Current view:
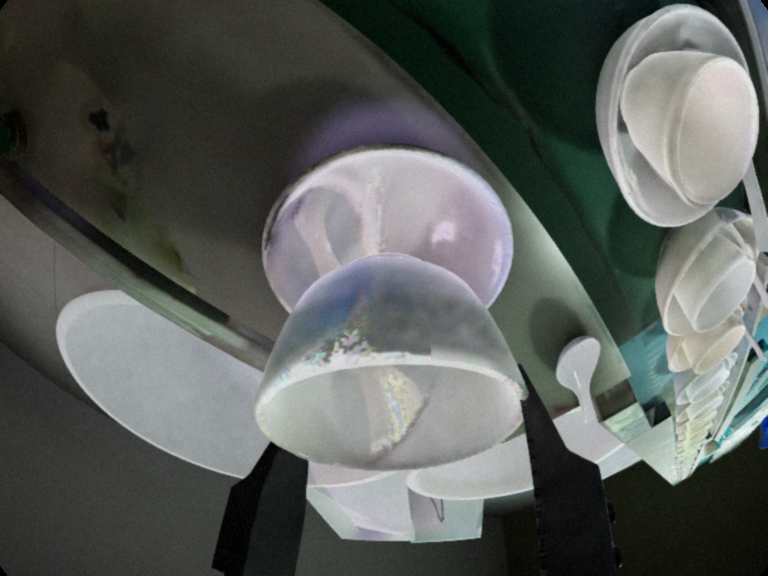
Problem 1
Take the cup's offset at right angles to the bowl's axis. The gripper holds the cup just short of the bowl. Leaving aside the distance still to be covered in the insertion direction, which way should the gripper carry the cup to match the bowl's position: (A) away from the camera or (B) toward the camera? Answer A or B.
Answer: B
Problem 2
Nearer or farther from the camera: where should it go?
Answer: nearer
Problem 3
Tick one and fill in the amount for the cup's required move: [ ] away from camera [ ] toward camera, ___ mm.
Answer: Toward camera, 9.3 mm
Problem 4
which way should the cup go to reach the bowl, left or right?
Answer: right
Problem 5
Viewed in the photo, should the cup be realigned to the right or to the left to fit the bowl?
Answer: Right
